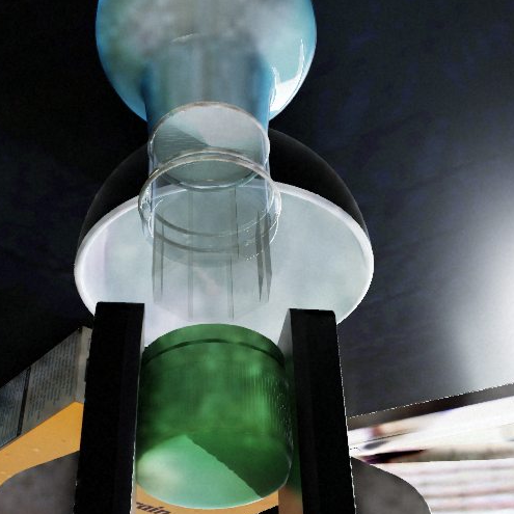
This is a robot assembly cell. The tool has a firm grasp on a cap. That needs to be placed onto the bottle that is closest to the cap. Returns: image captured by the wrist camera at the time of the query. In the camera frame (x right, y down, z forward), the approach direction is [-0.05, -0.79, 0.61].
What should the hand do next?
Tilt the cap's tail end 8 deg to the far side, pivoting on its leading end. Move the cap 9.4 mm to the near side. Then guide it straight on.
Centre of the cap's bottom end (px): [211, 371]
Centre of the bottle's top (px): [211, 289]
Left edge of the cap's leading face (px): [136, 373]
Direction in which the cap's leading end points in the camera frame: [-0.05, -0.70, 0.71]
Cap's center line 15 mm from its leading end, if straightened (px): [213, 457]
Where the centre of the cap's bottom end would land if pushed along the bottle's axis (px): [211, 320]
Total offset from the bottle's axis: 9.4 mm
